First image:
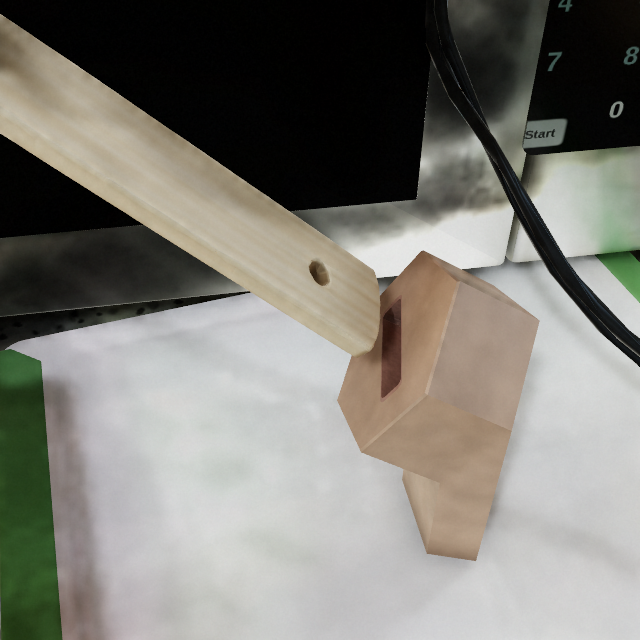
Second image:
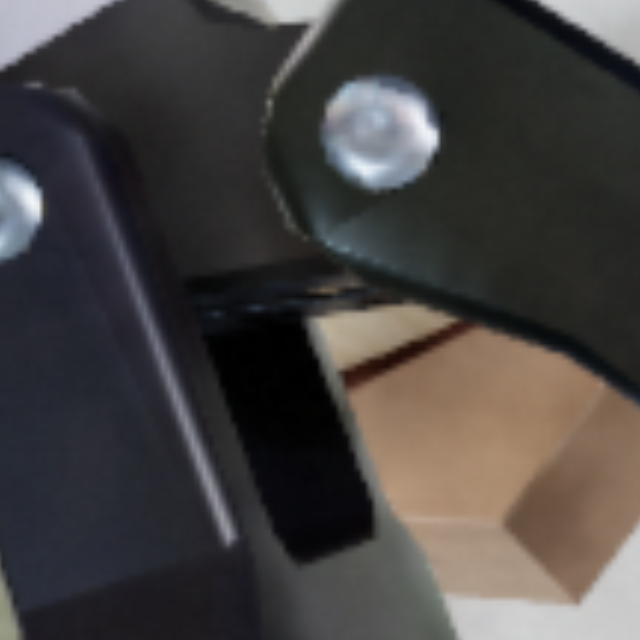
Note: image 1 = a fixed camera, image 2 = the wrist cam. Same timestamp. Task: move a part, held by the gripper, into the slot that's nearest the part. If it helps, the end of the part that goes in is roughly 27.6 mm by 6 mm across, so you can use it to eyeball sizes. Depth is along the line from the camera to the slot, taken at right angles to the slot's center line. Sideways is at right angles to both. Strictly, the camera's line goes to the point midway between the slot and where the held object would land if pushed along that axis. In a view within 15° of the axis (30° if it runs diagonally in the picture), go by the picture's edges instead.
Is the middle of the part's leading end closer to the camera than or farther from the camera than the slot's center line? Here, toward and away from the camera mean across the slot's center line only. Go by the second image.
Closer
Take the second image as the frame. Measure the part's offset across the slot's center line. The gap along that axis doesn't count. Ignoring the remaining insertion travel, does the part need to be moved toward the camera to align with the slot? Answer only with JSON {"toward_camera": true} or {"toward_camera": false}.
{"toward_camera": false}
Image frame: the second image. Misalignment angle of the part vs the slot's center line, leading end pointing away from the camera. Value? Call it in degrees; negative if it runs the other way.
+12.0
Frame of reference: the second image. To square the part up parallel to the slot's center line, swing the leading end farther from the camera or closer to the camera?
Closer
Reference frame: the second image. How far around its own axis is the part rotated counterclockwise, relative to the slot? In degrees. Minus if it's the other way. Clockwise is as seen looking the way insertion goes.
-4.7
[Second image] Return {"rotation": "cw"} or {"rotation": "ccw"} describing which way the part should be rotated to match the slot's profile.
{"rotation": "ccw"}
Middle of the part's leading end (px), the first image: (374, 318)
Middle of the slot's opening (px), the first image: (391, 346)
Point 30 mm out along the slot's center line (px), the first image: (295, 303)
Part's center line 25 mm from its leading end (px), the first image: (304, 272)
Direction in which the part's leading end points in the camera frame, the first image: [0.73, 0.46, 0.50]
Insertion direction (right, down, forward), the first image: [0.87, 0.38, 0.31]
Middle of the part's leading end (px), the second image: (408, 320)
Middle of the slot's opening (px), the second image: (416, 320)
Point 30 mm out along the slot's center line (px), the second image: (313, 202)
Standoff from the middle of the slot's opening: 9 mm
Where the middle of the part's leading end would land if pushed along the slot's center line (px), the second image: (438, 355)
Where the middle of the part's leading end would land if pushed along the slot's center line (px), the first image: (403, 331)
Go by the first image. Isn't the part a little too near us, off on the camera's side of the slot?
Yes
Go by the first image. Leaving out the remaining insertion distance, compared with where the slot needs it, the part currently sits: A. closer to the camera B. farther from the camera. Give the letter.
A
